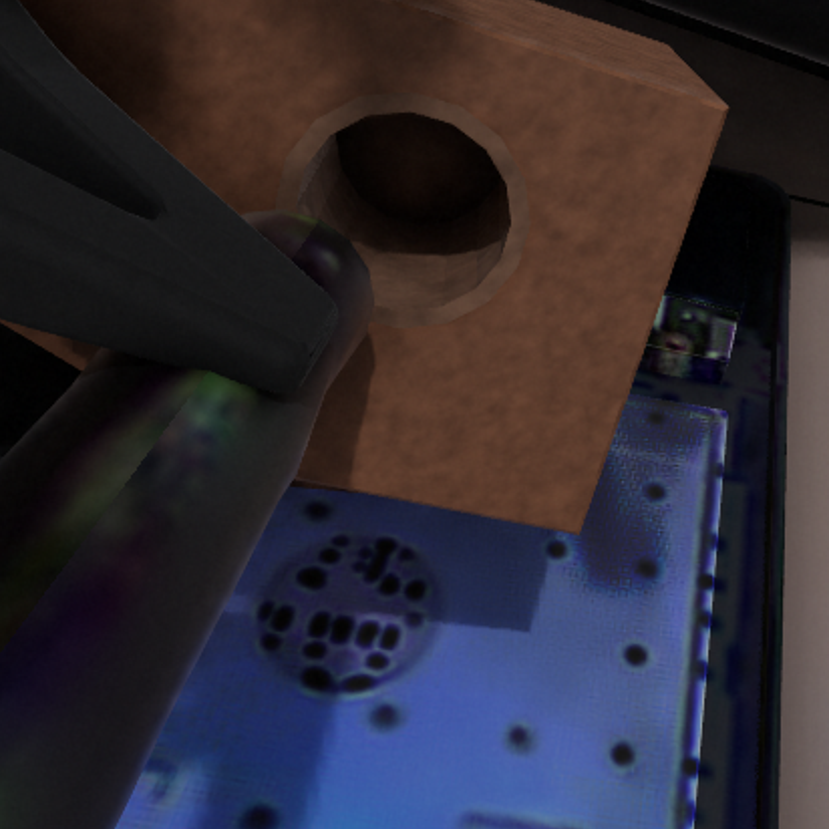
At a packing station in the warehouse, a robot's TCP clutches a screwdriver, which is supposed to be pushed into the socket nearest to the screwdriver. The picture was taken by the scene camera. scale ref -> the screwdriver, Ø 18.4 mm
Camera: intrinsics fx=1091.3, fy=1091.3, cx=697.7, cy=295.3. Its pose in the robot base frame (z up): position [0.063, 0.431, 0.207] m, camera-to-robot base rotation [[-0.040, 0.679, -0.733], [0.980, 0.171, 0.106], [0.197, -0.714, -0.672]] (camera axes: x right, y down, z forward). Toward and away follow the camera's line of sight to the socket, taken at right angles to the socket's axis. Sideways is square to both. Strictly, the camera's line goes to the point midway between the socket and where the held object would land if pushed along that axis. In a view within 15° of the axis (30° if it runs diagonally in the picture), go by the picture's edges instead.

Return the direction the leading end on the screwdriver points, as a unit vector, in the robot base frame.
[-0.90, -0.09, -0.43]
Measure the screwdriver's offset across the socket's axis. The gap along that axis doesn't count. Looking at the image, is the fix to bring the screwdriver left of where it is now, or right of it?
The fix is to bring it right.
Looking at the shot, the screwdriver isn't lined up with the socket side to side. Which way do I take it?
Right
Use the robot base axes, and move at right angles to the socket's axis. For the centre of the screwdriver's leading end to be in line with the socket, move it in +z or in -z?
+z
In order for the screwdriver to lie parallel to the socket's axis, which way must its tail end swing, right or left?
Right
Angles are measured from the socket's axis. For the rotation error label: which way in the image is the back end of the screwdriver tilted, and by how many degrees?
Left, 3°
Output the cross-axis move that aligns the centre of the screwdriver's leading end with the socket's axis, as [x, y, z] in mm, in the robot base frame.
[-4.4, 10.9, 6.5]
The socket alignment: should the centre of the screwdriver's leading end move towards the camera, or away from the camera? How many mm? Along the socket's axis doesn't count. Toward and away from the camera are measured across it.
10.1 mm towards
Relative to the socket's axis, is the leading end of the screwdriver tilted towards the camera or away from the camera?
Away
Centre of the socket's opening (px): (405, 214)
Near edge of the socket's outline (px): (442, 119)
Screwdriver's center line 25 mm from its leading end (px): (220, 383)
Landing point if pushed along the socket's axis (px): (298, 265)
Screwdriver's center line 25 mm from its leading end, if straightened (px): (234, 396)
